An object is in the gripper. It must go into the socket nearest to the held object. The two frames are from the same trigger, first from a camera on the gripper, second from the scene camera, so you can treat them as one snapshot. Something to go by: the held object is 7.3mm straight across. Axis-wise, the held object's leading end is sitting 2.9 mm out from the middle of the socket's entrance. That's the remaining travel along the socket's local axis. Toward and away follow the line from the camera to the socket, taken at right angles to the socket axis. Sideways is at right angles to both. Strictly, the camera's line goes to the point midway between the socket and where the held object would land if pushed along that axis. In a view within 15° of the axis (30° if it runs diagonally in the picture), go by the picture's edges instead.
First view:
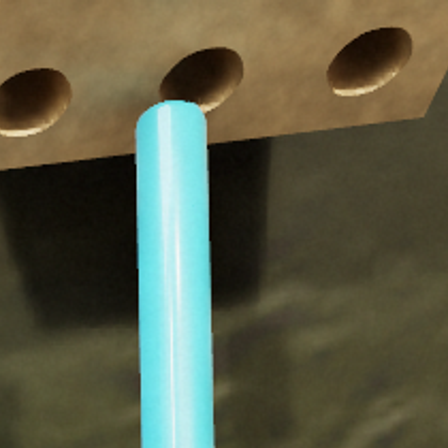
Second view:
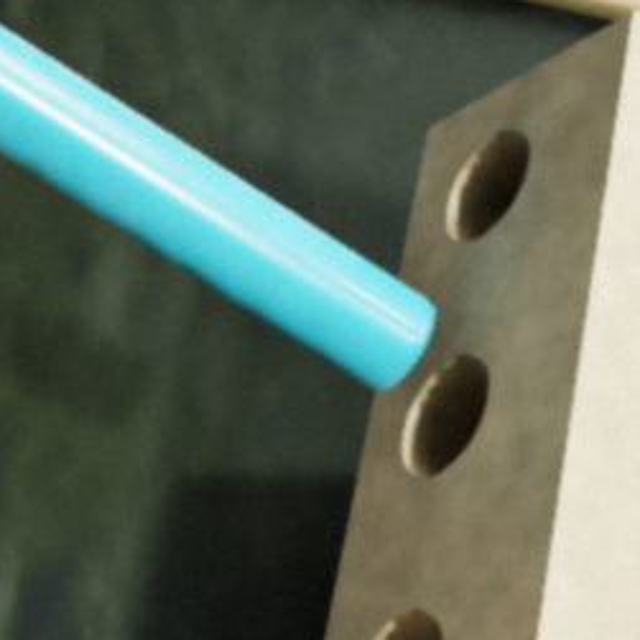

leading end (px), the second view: [410, 351]
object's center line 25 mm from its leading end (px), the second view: [99, 152]
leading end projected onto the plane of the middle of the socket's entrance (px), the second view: [444, 370]
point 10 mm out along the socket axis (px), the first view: [223, 165]
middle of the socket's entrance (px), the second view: [444, 415]
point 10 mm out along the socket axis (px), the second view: [322, 350]
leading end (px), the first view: [170, 117]

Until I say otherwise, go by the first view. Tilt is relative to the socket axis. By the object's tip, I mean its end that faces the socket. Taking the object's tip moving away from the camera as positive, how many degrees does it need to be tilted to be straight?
3°
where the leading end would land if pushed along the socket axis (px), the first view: [164, 93]
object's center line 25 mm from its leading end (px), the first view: [175, 349]
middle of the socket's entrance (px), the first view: [201, 82]
